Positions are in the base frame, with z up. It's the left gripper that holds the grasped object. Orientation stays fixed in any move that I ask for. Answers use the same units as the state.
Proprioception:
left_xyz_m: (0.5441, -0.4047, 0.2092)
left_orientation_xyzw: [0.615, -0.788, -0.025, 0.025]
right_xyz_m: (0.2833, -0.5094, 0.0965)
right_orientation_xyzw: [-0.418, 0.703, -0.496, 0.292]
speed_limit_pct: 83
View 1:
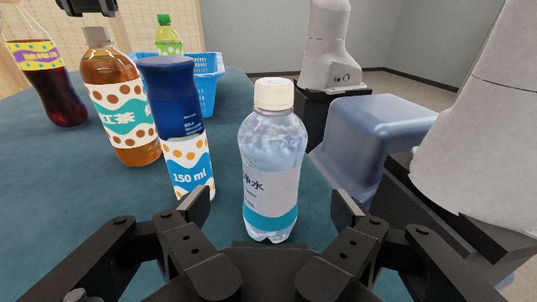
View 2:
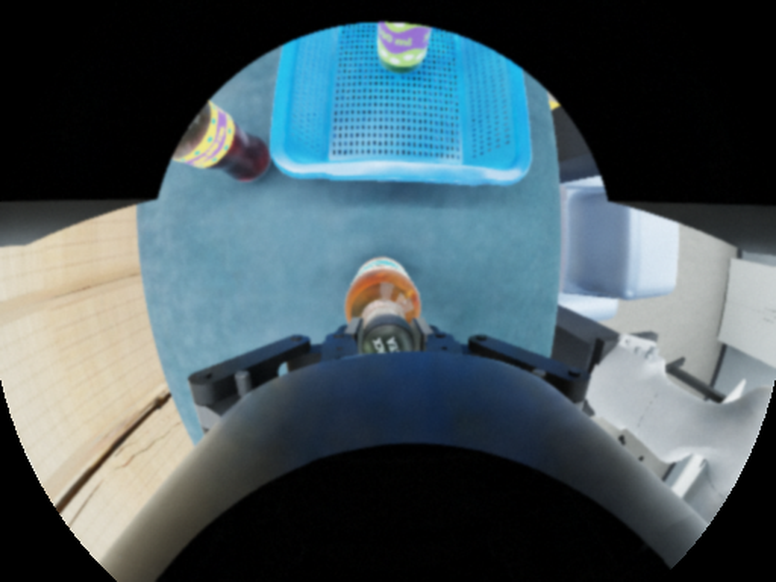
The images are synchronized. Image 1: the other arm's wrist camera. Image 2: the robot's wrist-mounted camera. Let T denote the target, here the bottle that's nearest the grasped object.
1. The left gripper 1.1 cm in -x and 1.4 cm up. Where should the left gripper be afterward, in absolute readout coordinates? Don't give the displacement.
(0.5331, -0.4047, 0.2232)
